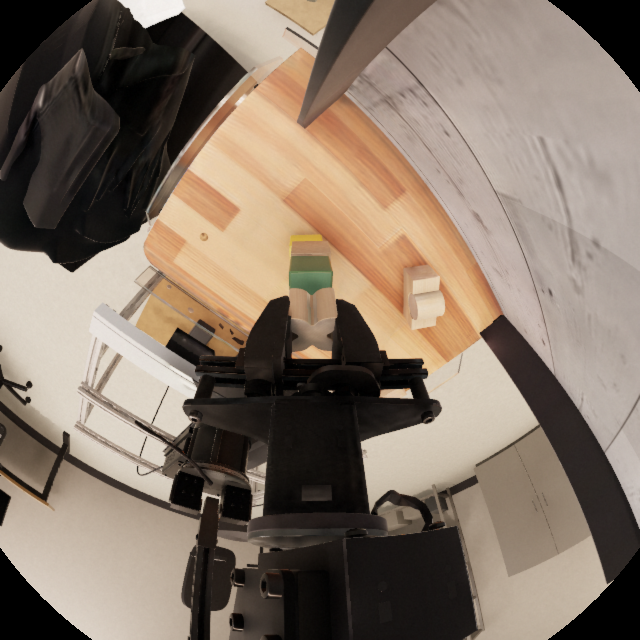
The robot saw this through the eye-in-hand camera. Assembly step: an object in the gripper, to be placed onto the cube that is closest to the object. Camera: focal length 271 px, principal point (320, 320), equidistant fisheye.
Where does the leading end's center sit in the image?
(311, 304)
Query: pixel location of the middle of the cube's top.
(310, 291)
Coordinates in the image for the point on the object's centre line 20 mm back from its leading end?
(312, 329)
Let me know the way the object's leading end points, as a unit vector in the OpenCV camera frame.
[-0.04, -0.68, 0.73]
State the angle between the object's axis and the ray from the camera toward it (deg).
40°
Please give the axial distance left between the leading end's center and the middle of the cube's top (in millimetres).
28.4 mm
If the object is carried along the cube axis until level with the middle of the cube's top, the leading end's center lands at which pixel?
(310, 281)
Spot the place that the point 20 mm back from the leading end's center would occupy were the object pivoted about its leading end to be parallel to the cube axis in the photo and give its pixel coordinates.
(312, 325)
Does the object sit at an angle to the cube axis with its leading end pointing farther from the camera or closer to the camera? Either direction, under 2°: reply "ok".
closer
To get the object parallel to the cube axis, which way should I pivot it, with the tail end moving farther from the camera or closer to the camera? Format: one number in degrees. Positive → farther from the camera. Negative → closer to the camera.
-8
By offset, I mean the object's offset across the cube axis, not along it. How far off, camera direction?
7.2 mm too close to the camera.
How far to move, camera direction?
7.2 mm away from the camera.
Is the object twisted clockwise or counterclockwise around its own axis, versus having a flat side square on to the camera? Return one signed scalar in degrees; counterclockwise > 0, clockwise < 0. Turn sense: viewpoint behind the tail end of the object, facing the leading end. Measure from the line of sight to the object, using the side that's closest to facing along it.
-1
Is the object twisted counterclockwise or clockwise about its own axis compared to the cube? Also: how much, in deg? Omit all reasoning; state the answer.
counterclockwise, 1°
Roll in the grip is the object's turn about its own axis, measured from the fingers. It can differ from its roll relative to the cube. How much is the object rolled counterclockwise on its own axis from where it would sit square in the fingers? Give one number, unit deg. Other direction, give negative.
2
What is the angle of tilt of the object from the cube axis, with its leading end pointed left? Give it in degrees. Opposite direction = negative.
-1
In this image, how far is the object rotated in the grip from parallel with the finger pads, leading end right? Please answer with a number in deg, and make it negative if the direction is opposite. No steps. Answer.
-1
